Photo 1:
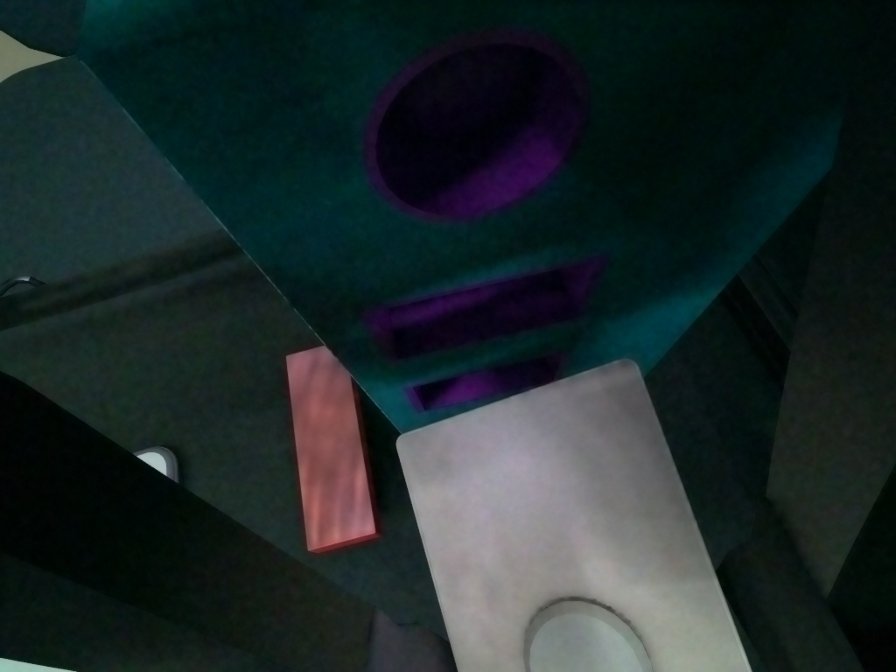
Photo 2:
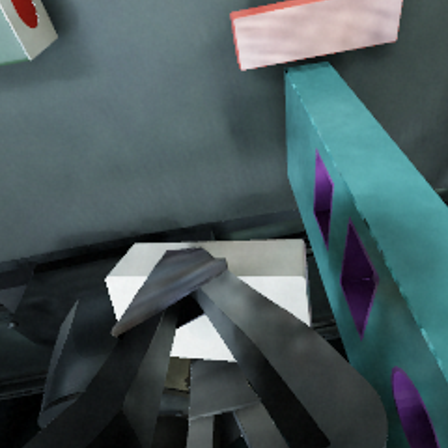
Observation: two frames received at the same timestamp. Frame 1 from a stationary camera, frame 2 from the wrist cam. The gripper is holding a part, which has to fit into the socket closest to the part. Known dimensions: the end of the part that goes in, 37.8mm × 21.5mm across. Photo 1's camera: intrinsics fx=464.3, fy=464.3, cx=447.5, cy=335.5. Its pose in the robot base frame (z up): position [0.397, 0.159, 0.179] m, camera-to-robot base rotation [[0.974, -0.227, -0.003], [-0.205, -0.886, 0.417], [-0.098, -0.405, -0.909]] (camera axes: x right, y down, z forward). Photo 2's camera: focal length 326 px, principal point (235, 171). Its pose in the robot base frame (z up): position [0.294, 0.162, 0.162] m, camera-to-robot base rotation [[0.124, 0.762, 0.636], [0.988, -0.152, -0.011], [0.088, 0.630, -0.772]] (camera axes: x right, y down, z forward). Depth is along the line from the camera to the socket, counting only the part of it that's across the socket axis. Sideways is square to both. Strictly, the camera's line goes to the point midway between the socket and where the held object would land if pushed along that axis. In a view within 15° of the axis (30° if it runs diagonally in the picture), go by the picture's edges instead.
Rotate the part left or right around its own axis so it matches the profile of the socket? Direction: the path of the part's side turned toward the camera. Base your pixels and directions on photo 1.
Right
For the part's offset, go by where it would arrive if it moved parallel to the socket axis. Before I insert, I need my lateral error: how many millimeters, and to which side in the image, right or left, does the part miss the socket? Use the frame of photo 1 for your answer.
2.3 mm, right
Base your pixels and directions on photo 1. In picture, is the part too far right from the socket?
Yes
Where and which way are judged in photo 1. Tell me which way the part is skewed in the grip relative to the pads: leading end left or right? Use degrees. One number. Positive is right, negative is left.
1
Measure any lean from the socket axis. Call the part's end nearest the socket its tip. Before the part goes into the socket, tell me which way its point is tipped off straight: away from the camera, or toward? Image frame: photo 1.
Toward
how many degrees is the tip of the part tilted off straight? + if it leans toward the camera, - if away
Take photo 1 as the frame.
+13°
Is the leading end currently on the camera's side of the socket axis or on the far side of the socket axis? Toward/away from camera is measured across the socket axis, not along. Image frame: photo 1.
Camera's side
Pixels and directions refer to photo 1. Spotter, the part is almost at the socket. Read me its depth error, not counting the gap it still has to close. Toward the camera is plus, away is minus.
+4.1 mm
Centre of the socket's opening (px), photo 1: (485, 315)
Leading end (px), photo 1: (521, 393)
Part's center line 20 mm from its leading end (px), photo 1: (559, 516)
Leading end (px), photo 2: (310, 302)
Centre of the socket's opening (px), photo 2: (355, 281)
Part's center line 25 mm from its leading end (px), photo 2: (241, 299)
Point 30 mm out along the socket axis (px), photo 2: (273, 293)
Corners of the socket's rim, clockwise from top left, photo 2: (350, 222), (376, 279), (360, 335), (340, 282)
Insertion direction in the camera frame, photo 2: [0.99, -0.15, -0.01]
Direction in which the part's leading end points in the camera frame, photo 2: [0.98, -0.05, -0.21]
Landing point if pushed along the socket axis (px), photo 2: (359, 294)
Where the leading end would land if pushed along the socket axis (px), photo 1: (494, 302)
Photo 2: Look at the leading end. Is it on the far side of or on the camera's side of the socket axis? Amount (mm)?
0.4 mm to the camera's side
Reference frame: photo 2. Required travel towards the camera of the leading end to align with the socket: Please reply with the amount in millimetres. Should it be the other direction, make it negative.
-0.4
